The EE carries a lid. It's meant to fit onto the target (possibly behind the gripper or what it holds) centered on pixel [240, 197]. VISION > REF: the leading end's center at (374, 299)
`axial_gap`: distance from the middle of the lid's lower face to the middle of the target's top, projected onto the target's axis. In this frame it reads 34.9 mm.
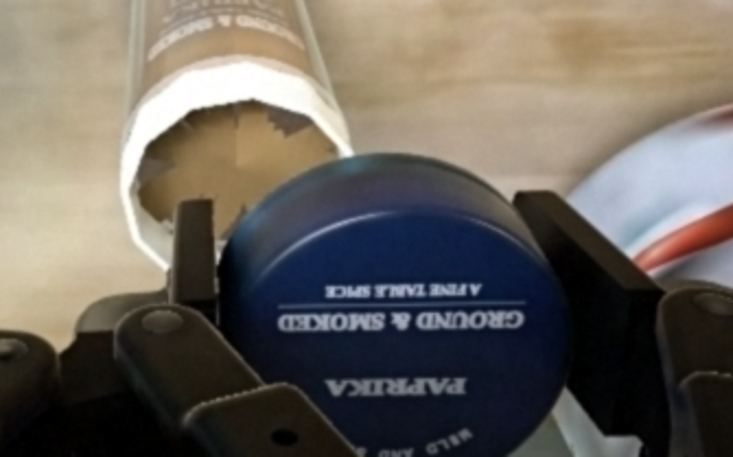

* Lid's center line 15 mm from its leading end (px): (395, 359)
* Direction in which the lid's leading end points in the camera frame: [0.02, -0.37, 0.93]
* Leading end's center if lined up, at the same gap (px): (258, 318)
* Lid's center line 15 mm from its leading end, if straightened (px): (395, 366)
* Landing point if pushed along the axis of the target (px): (337, 181)
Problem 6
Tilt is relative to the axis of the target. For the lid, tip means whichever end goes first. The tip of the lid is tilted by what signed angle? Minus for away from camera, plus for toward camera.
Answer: -5°
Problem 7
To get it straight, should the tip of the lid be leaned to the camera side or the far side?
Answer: Lean it 5° to the camera side.
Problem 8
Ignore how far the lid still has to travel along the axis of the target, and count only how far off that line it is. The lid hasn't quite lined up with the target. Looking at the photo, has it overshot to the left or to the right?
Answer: It has overshot to the right.
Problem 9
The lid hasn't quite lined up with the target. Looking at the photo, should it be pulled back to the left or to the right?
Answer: It should be pulled back to the left.
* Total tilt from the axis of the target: 5 degrees
